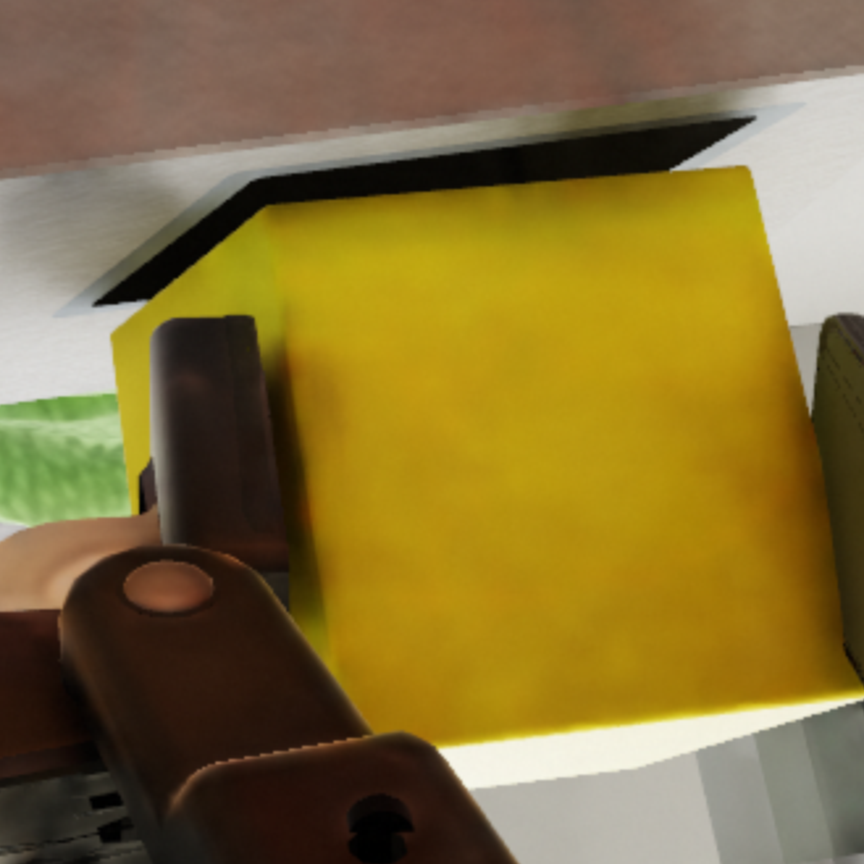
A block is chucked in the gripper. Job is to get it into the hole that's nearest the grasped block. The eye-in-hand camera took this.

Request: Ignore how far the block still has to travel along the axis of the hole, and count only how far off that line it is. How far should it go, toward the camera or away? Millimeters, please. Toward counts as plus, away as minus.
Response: +1.6 mm

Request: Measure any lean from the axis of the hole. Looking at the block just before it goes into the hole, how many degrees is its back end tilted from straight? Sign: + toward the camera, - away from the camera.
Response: +4°

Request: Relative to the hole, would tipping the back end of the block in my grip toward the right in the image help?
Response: Yes

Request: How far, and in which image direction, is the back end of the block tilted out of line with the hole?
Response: 2° to the left

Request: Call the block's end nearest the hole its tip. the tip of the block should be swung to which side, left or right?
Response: left
